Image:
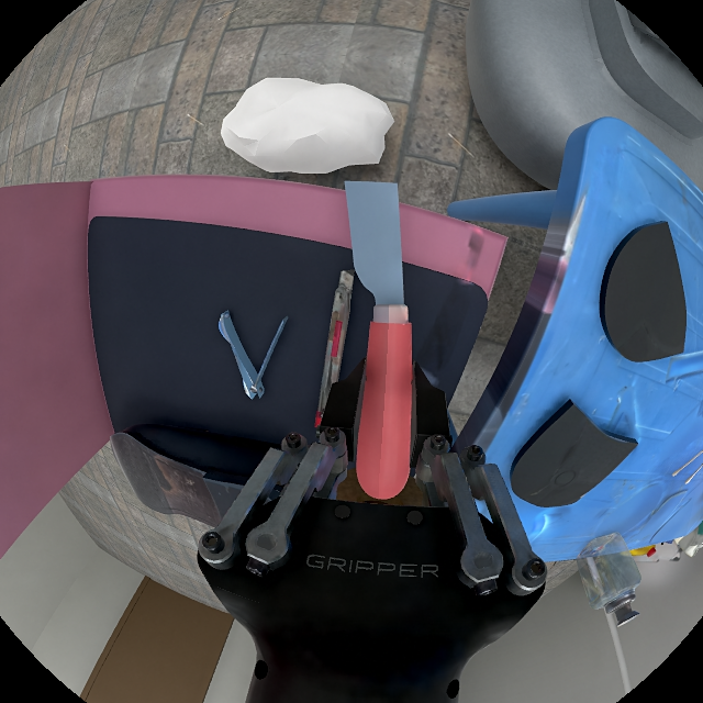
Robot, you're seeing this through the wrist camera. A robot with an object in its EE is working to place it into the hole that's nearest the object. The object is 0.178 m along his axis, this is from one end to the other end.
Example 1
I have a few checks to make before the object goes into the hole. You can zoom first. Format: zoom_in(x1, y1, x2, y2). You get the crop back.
zoom_in(290, 320, 520, 550)
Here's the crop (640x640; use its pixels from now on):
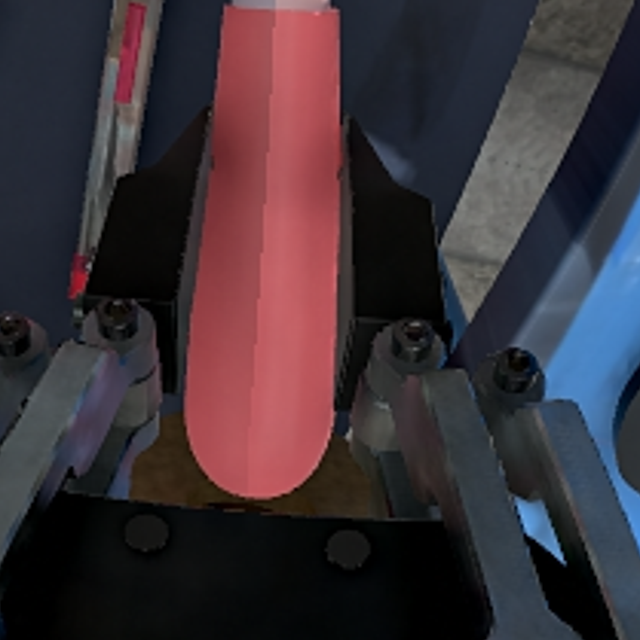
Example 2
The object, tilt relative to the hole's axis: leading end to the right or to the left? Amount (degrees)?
Right, 10 degrees
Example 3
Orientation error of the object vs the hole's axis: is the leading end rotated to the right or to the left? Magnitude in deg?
Right, 10 degrees
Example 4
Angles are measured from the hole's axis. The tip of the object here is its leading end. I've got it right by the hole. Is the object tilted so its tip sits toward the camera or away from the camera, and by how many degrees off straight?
Tip toward the camera, 10°
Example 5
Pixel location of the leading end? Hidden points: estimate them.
(254, 482)
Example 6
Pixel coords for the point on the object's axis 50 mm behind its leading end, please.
(263, 282)
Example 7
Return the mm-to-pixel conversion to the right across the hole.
4.4
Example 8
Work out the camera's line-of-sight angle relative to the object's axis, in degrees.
52 degrees
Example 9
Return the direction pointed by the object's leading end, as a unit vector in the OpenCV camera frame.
[0.01, 0.98, 0.20]
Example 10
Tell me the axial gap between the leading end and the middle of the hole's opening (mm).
9.5 mm
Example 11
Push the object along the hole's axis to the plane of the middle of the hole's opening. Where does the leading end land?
(246, 507)
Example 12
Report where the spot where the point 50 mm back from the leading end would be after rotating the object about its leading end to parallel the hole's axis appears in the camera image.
(302, 313)
